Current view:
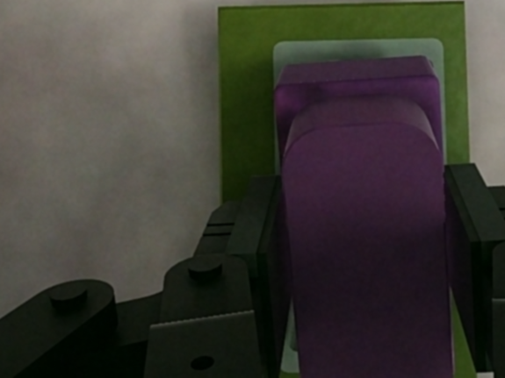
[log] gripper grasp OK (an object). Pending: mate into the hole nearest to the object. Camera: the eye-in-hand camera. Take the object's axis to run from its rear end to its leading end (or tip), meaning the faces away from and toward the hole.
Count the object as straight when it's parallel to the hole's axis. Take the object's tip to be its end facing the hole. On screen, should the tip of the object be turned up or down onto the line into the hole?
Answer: down
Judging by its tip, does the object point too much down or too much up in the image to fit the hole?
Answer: up
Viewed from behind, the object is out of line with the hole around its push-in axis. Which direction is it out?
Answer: Counterclockwise
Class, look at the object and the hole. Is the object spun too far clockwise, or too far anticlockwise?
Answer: anticlockwise
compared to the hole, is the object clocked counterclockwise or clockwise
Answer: counterclockwise
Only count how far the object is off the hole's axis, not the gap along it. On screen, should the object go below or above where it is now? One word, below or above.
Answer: below
